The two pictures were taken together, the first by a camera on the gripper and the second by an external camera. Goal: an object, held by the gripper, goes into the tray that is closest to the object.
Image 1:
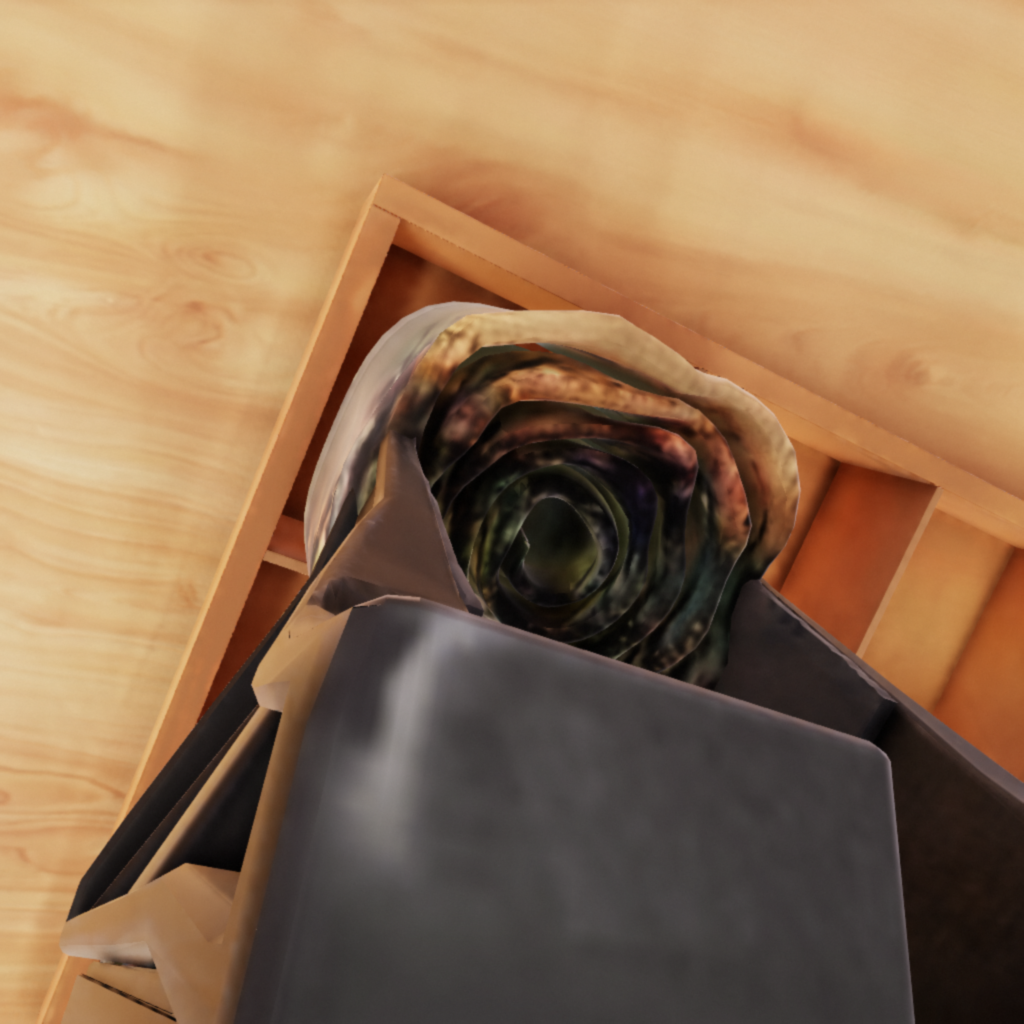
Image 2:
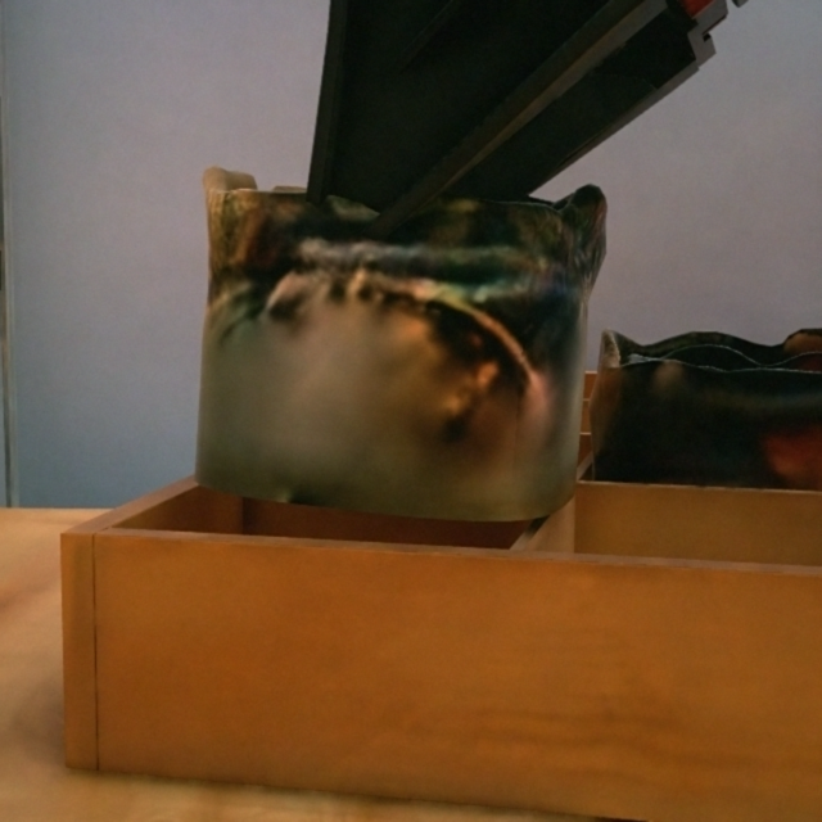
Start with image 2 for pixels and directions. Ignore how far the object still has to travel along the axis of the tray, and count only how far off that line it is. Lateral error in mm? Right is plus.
7.8 mm
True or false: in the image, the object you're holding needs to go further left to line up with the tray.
True
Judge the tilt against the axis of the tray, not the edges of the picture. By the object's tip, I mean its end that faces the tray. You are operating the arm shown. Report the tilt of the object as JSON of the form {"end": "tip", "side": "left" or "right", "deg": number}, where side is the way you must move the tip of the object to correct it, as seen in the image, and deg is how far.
{"end": "tip", "side": "right", "deg": 3}
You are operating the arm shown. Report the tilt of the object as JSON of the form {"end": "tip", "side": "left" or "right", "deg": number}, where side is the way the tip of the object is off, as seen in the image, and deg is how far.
{"end": "tip", "side": "left", "deg": 3}
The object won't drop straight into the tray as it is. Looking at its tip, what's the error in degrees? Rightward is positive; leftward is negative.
-3°
